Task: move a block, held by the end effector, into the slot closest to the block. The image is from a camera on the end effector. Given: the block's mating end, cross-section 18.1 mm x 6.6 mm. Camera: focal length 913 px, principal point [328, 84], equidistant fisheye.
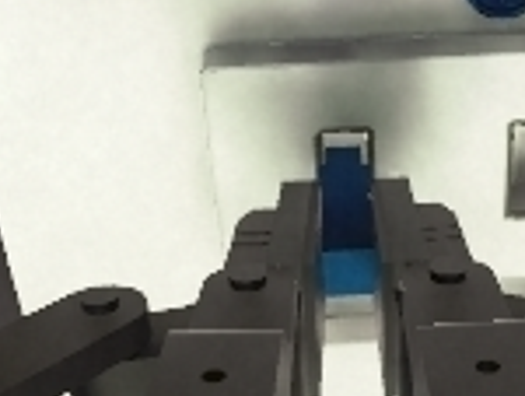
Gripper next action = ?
It's lined up and straight, so guide it straight in.
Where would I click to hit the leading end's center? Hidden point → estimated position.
[347, 186]
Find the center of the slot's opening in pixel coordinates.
[346, 179]
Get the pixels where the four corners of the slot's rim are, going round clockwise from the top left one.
[321, 134], [367, 131], [371, 223], [327, 225]
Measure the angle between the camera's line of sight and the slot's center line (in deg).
31
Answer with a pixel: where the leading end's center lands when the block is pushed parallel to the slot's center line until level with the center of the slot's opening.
[346, 179]
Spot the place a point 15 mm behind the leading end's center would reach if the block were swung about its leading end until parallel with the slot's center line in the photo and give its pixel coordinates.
[349, 231]
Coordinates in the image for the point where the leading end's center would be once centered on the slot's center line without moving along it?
[347, 186]
